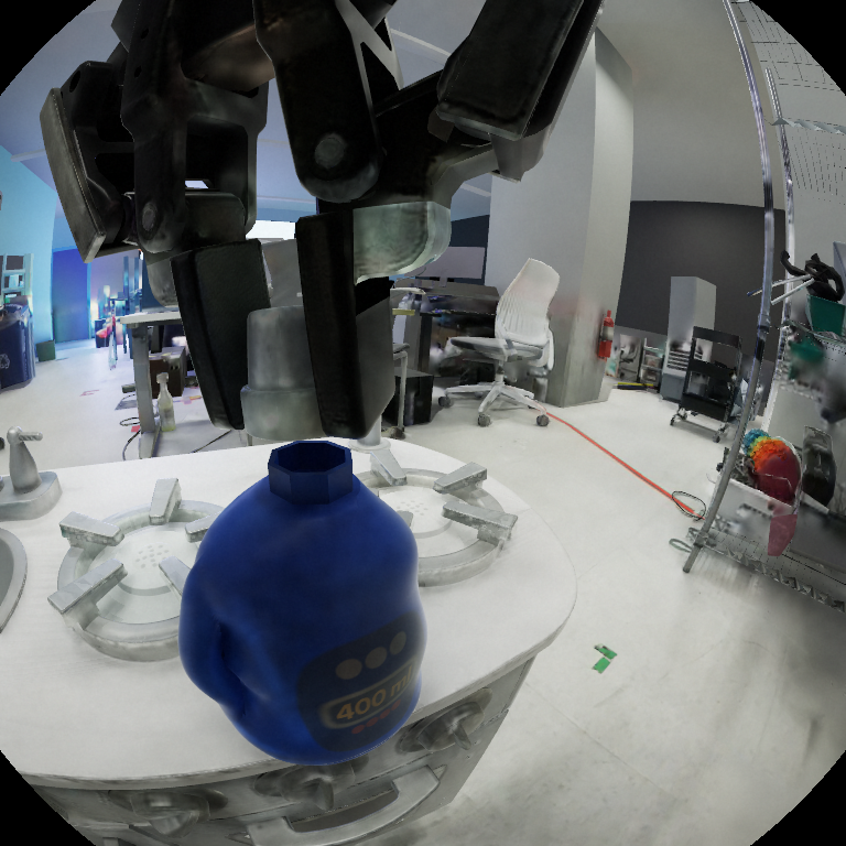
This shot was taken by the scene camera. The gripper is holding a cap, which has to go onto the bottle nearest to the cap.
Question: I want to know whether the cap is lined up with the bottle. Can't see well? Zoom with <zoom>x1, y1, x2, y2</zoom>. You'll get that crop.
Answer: <zoom>110, 220, 410, 520</zoom>
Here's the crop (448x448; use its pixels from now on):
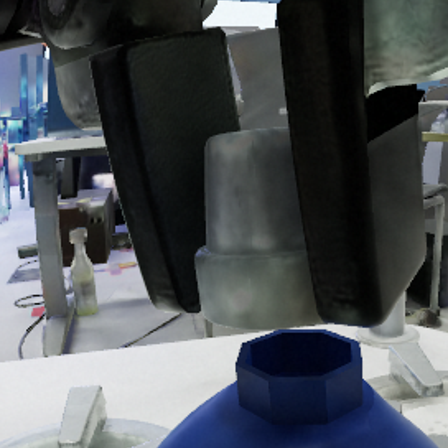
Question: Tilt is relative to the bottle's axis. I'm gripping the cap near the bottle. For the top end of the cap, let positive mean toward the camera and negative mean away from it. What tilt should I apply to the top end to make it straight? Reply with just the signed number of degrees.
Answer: 3
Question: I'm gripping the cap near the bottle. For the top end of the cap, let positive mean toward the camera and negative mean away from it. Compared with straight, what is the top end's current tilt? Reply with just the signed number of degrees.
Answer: -3
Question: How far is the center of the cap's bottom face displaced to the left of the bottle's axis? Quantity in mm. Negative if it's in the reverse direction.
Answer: 1.3
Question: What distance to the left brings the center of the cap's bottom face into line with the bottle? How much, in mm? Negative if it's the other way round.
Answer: -1.3
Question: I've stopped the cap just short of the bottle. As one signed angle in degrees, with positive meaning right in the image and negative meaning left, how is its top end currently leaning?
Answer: -5°
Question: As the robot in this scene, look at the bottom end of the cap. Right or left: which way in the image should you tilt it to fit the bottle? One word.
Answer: left
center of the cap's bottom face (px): (289, 303)
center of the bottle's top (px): (299, 351)
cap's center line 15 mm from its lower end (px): (278, 195)
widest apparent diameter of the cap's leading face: 175 px
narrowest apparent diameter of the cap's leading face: 49 px
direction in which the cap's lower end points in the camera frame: [0.02, 0.96, 0.29]
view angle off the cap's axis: 74°
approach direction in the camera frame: [-0.08, 0.95, 0.31]
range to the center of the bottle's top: 8.2 cm
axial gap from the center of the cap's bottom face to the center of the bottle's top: 8.0 mm
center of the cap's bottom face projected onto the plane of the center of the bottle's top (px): (290, 355)
